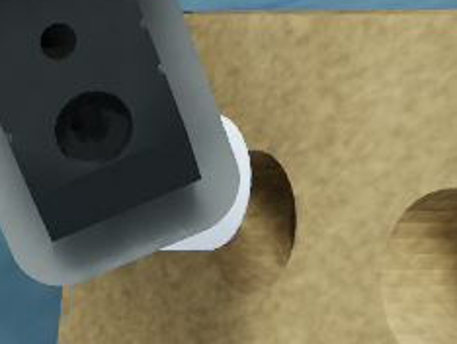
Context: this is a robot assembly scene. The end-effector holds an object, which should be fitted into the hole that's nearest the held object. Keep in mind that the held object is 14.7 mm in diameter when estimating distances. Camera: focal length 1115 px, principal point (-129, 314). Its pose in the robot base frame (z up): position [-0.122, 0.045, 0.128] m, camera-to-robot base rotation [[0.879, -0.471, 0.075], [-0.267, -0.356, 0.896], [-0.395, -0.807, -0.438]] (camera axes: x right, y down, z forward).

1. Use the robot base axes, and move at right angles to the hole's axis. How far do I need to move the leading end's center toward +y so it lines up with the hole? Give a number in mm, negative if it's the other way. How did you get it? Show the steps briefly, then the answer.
Move toward the bottom of the picture ≈ 4.5 mm, along [-0.47, -0.26, -0.85]
Move further from the camera ≈ 3.1 mm, along [-0.13, 0.97, -0.23]
y: 4.5 × -0.26 + 3.1 × 0.97 = 1.8 mm
Final answer: 1.8

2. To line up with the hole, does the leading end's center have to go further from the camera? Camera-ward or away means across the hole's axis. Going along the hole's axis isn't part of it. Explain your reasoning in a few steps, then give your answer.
Leading end at (213, 182), hole at (249, 222)
Gap along the axis ≈ 6.9 mm
Pushed straight in, it lands at (268, 182)
Its miss has a component of 16.7 px nearer to the camera
Scale that way ≈ 5.43 px/mm
Offset = 16.7 / 5.43 = 3.1 mm
Final answer: yes

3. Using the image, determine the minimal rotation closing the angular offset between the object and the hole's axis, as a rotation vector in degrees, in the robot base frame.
[0, 0, 0]

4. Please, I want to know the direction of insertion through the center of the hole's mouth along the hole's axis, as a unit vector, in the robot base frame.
[0.88, 0.00, -0.48]

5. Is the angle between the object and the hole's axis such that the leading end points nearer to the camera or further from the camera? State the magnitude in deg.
nearer, 1 degree

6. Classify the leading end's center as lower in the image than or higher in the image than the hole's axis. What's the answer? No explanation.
higher

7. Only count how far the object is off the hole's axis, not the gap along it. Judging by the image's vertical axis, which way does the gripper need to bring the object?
Down

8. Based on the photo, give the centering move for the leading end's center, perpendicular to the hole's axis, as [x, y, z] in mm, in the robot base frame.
[-2.5, 1.8, -4.5]

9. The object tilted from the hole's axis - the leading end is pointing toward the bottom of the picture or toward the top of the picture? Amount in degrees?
0 degrees
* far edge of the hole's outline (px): (208, 221)
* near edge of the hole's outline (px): (296, 224)
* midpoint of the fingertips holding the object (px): (91, 150)
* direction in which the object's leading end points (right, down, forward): [0.96, -0.03, 0.27]
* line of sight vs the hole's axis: 55 degrees
